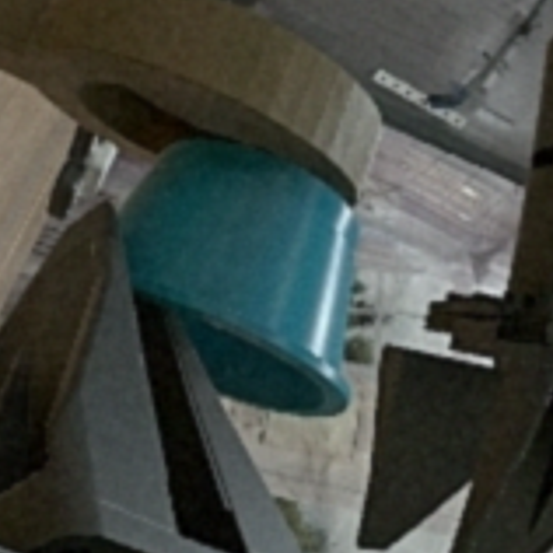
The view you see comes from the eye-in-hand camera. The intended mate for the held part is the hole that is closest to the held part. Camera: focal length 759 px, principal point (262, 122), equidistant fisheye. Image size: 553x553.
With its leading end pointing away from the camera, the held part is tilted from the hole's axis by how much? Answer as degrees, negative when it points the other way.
13
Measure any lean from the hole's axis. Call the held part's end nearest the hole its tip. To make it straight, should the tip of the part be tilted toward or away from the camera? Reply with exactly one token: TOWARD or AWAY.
TOWARD
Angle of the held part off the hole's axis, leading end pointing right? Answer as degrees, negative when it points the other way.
1
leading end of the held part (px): (256, 203)
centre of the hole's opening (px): (183, 141)
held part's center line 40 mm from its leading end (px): (196, 346)
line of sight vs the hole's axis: 76 deg
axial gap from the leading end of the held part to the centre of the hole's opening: 0.008 m
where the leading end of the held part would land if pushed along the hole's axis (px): (267, 174)
